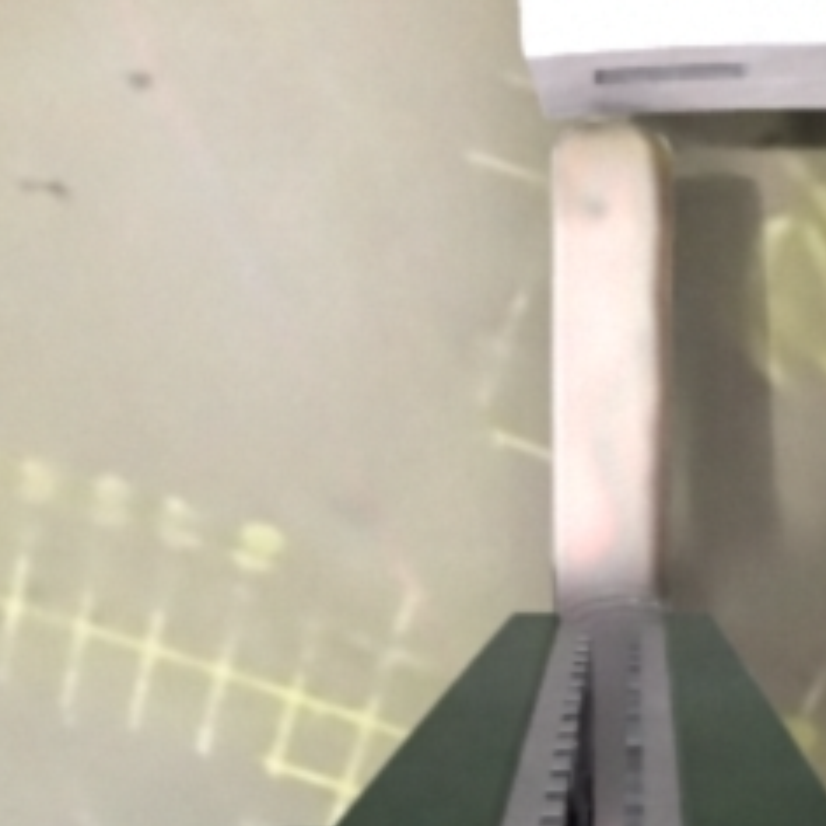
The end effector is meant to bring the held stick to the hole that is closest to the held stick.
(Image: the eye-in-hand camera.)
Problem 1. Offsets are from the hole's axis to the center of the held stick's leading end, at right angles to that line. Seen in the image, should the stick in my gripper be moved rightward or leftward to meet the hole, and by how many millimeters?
Rightward, 5.5 mm
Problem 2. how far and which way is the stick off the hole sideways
5.5 mm left
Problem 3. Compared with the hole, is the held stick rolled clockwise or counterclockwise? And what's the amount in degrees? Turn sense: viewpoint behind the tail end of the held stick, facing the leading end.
9.8° clockwise
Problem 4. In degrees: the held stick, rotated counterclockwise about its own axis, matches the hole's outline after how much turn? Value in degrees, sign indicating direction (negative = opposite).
9.8
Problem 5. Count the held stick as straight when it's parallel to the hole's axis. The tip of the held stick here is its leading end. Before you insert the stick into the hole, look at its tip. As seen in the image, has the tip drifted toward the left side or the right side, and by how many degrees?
The right side, 3.8 degrees
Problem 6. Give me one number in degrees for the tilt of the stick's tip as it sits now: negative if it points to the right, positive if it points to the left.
-3.8°
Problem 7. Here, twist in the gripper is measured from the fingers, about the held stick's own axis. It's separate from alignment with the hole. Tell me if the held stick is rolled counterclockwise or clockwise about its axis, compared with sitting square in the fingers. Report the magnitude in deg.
8.6° clockwise
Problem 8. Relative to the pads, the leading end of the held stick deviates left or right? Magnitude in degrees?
0.1° right
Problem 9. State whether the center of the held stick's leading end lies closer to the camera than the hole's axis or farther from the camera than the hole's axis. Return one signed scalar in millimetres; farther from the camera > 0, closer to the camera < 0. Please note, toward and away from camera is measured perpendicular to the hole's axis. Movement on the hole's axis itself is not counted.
7.6
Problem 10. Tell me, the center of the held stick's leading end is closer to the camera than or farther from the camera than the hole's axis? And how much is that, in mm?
7.6 mm farther
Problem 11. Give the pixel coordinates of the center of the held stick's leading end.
(613, 122)
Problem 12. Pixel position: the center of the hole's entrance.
(672, 73)
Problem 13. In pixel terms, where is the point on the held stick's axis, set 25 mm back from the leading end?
(612, 373)
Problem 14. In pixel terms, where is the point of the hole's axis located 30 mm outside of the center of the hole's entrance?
(694, 393)
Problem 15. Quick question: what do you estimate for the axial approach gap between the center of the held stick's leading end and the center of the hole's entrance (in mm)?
2.2
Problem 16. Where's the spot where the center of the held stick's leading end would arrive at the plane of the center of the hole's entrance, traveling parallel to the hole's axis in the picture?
(611, 101)
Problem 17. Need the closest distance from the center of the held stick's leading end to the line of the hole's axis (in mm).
9.4
